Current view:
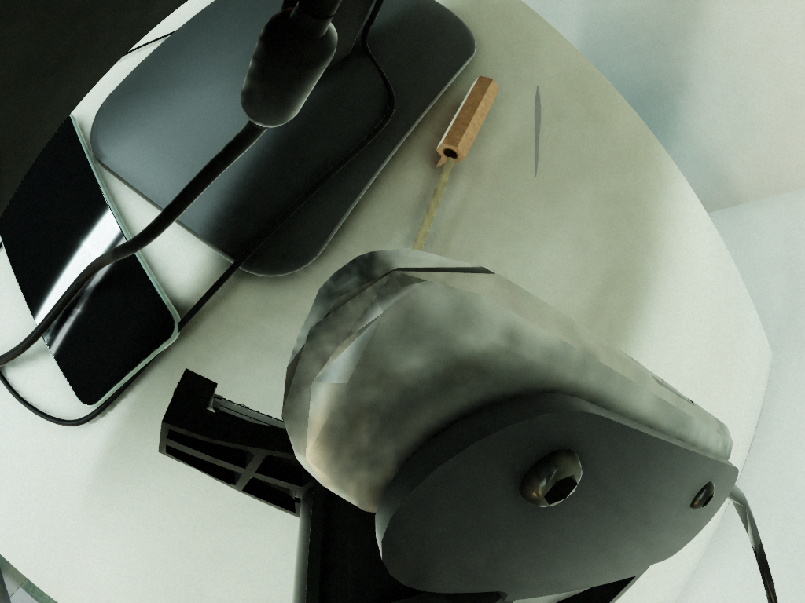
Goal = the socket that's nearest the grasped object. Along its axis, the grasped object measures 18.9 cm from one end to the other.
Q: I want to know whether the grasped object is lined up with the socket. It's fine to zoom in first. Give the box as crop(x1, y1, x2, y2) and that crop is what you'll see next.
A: crop(410, 120, 510, 220)
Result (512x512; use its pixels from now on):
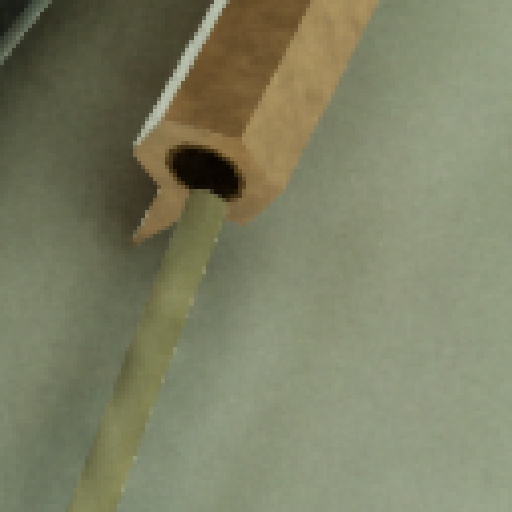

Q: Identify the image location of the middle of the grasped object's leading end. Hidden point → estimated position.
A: (208, 201)

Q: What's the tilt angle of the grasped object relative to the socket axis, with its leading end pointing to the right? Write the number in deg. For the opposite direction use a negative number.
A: -6

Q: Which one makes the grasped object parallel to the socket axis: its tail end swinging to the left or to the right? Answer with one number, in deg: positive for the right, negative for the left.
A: -6

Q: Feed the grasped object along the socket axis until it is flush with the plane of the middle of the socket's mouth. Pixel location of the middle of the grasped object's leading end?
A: (217, 182)

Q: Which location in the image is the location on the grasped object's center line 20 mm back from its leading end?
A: (147, 361)

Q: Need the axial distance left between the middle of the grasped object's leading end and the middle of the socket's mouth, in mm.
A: 2.7 mm

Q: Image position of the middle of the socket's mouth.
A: (205, 173)

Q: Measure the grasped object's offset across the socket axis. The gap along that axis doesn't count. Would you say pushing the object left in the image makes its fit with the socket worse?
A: No

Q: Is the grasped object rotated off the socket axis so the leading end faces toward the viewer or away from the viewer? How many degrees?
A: toward, 5°

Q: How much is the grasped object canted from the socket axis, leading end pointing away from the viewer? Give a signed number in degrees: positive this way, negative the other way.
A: -5

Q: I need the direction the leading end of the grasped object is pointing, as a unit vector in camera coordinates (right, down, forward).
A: [0.35, -0.93, 0.11]
